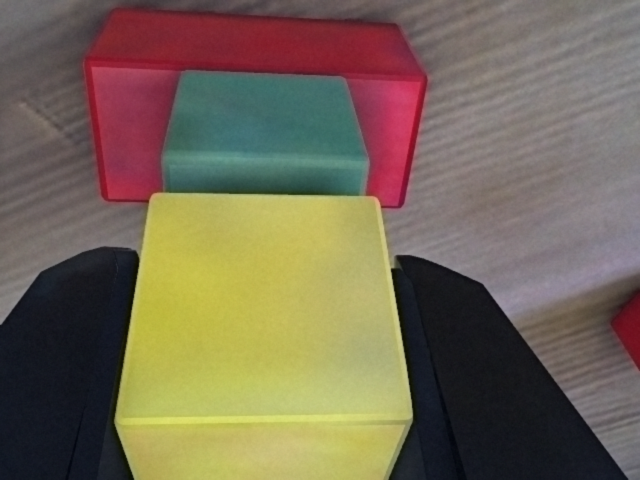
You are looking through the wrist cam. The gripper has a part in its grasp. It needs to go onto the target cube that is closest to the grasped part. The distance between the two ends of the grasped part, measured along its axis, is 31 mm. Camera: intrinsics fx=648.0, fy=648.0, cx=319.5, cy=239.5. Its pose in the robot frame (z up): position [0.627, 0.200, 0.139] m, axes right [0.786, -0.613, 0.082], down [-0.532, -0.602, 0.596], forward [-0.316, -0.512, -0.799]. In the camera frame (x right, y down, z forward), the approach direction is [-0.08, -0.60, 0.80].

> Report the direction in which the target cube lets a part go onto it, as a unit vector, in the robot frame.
[0.00, 0.00, -1.00]

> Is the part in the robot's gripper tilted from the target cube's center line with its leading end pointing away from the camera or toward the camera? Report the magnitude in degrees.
Toward, 12.5 deg

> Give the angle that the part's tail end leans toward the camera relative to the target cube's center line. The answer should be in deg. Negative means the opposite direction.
-12.5

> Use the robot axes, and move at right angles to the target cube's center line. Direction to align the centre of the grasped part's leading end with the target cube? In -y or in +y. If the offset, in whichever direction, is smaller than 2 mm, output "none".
none

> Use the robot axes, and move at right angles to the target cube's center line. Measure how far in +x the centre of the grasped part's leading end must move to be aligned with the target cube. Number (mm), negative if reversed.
-0.4

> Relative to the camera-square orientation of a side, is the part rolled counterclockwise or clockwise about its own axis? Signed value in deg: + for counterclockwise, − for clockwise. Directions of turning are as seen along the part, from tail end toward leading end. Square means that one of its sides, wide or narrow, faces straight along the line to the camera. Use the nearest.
-1.1

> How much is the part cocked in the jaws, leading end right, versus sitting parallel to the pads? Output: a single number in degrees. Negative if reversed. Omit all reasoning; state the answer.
-0.1

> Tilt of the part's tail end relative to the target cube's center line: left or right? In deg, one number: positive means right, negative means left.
-0.9

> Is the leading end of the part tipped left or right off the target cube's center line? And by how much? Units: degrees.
Right, 0.9 deg

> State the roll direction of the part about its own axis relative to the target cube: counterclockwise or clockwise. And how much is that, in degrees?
Counterclockwise, 0.6 deg

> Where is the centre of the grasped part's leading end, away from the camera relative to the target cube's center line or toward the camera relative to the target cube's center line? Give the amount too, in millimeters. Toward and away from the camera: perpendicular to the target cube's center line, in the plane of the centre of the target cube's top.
Toward, 0.7 mm
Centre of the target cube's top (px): (264, 242)
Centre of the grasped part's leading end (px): (264, 263)
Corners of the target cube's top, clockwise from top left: (158, 153), (372, 159), (350, 314), (171, 314)
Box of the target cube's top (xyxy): [158, 153, 372, 314]
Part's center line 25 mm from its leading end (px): (265, 431)
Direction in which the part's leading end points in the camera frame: [-0.06, -0.76, 0.65]
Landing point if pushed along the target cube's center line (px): (264, 239)
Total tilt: 12.5 deg
